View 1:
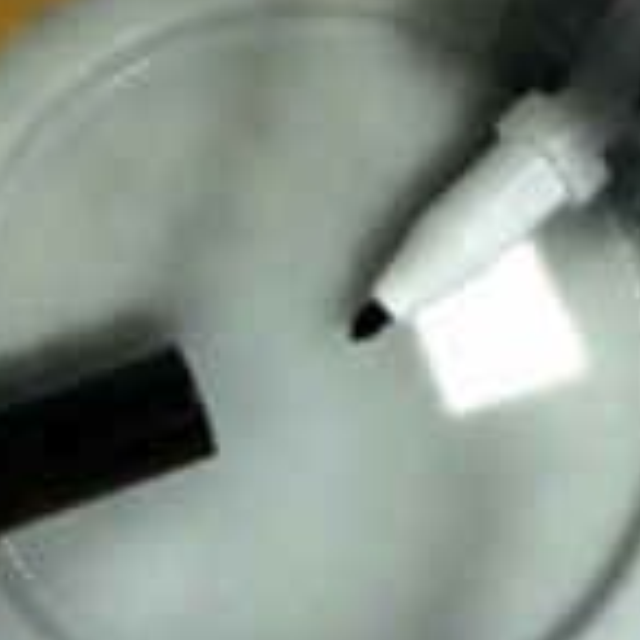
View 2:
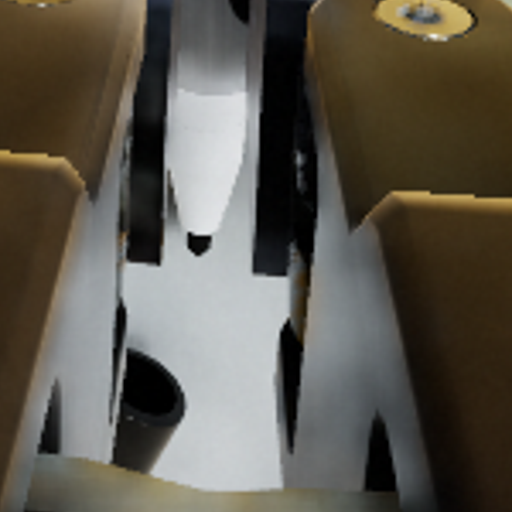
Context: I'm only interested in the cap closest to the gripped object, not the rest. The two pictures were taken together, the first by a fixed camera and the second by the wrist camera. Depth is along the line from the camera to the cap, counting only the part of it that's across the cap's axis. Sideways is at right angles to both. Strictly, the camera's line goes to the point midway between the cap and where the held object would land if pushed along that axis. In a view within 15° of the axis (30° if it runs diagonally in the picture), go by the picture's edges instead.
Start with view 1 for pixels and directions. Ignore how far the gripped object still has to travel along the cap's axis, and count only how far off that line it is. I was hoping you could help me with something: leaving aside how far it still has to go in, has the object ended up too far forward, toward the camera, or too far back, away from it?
back

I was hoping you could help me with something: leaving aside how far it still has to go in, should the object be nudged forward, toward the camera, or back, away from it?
forward

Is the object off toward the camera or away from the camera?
away from the camera

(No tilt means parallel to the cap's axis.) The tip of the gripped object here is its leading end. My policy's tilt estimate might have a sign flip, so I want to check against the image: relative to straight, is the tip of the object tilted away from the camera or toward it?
The tip is tilted away from the camera.

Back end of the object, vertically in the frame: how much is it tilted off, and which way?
23°, up

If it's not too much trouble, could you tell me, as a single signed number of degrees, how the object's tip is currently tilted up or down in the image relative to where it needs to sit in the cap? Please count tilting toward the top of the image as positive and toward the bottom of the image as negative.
-23°

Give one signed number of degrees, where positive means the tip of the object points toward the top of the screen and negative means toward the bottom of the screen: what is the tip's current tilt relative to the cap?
-23
